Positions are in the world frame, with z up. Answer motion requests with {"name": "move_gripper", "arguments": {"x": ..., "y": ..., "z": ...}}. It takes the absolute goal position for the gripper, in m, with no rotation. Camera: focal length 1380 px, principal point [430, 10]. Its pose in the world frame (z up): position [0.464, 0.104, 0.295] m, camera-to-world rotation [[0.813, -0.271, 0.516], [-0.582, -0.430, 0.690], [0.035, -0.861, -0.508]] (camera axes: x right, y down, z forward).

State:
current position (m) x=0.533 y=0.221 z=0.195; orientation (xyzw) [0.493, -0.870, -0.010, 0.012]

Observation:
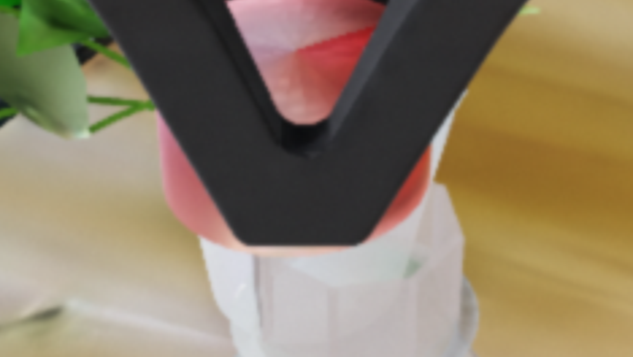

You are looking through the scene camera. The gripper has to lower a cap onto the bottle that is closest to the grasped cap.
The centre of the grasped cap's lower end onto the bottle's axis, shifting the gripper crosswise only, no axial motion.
{"name": "move_gripper", "arguments": {"x": 0.539, "y": 0.217, "z": 0.195}}
